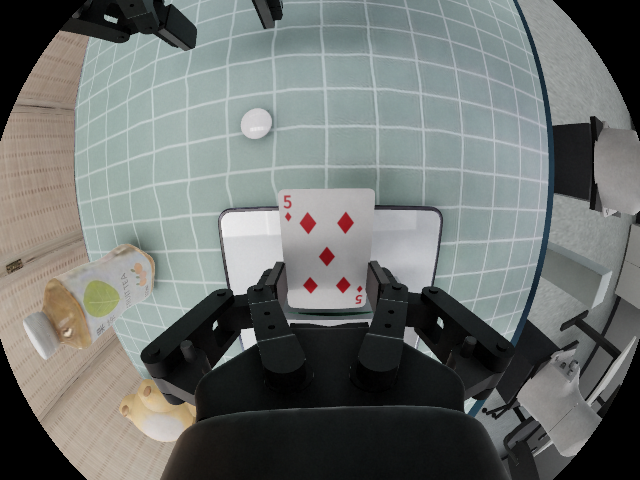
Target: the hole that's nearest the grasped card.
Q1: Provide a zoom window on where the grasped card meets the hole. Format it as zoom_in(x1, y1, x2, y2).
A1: zoom_in(230, 130, 430, 330)
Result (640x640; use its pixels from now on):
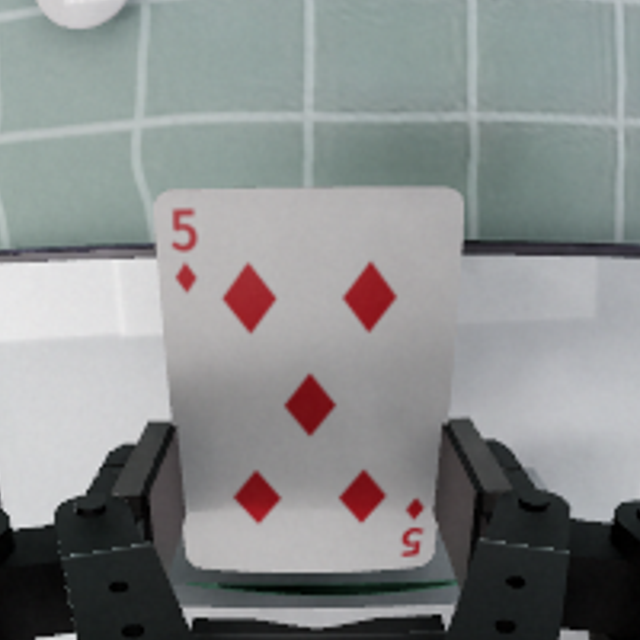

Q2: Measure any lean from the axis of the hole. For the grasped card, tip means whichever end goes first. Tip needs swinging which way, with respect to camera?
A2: Toward the camera.

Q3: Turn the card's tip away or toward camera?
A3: toward

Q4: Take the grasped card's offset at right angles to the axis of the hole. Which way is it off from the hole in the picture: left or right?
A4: Left

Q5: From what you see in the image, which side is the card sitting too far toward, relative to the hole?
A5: The left

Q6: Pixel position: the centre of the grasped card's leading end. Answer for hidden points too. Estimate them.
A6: [310, 570]

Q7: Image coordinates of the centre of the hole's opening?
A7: [339, 589]

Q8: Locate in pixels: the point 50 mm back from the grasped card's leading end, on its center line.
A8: [310, 369]

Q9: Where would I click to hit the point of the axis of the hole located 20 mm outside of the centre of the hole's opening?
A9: [340, 515]

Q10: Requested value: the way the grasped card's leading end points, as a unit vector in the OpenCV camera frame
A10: [0.01, 0.91, 0.40]

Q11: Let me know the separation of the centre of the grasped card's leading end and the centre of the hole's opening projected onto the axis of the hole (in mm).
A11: 7 mm

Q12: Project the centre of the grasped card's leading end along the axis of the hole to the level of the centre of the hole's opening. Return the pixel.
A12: [310, 594]

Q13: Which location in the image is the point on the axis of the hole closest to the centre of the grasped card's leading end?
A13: [339, 565]

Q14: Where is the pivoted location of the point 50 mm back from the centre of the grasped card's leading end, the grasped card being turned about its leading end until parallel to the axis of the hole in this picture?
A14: [310, 356]
